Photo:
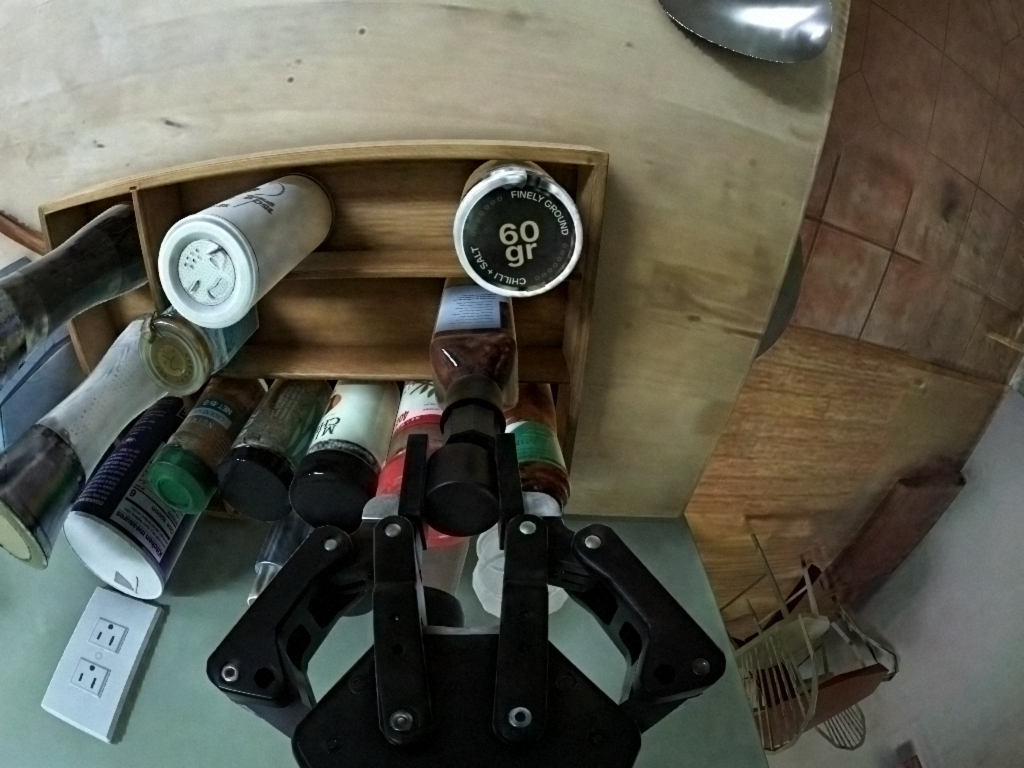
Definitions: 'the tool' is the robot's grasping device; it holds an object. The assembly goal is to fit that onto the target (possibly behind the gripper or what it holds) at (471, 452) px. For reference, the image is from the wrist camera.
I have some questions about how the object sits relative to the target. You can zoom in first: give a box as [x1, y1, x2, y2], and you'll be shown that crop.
[410, 410, 530, 530]
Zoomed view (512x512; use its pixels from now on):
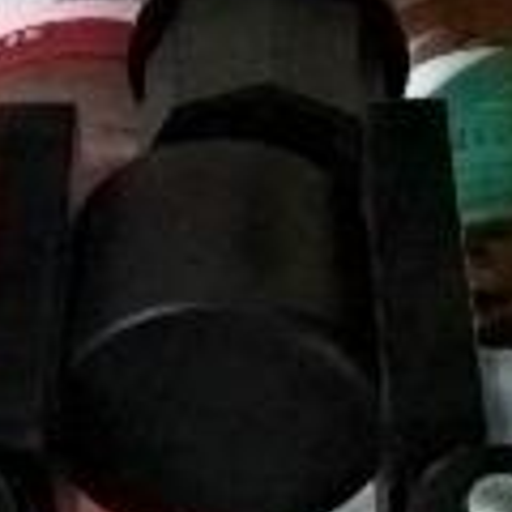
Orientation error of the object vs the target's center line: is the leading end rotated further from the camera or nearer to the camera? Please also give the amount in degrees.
further, 1°
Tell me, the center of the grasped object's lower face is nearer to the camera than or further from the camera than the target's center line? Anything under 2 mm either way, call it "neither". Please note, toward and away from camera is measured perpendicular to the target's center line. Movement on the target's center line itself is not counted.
further
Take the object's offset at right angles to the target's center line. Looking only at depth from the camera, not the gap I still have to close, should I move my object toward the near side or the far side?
Toward the near side.
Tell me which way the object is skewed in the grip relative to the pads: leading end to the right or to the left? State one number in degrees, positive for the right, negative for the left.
0
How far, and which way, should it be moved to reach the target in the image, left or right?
3.0 mm right
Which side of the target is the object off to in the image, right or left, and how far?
Left, 3.0 mm
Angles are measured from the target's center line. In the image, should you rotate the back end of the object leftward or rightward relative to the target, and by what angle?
Leftward, 2°
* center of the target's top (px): (260, 183)
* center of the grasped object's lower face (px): (221, 260)
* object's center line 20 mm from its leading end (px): (221, 430)
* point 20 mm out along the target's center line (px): (255, 348)
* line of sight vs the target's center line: 40°
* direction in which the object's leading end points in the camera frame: [-0.08, -0.51, 0.86]
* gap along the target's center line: 5.6 mm
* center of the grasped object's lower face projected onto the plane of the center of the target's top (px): (223, 217)
